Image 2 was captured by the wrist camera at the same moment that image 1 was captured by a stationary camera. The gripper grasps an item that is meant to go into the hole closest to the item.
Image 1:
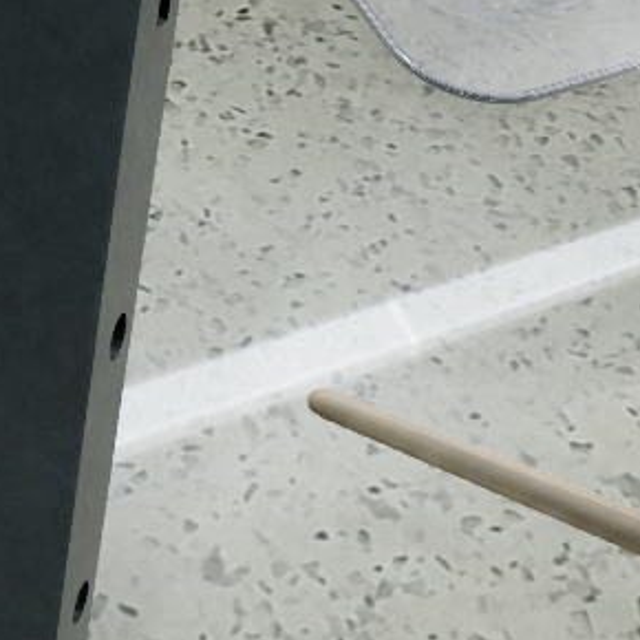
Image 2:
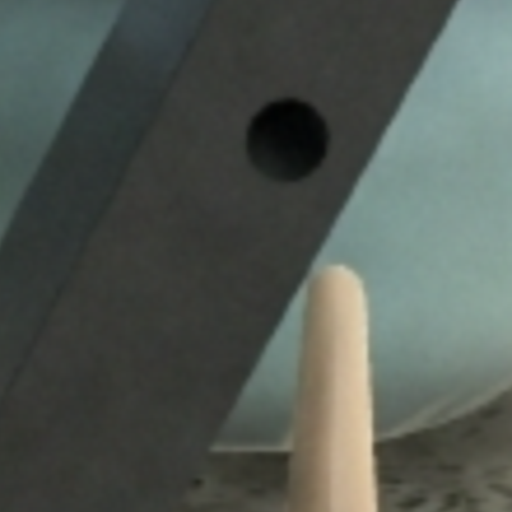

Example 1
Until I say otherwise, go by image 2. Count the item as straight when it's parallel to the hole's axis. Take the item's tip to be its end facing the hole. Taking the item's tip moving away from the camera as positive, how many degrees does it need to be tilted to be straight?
-3.4°

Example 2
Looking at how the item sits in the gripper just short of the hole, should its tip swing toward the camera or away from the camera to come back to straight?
Its tip should swing 3.4° toward the camera.

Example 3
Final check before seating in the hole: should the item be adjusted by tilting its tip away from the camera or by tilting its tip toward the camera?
It should be adjusted by tilting its tip 3.4° toward the camera.

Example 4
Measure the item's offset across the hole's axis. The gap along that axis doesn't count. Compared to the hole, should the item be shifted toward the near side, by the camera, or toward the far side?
Toward the near side, 1 mm.

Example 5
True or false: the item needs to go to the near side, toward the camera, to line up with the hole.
True

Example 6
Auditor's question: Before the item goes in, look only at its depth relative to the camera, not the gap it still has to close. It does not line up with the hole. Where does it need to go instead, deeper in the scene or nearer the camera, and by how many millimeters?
Nearer the camera, 1 mm

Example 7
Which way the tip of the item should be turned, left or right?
It should be turned to the left.

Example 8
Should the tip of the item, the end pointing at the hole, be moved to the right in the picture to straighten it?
No
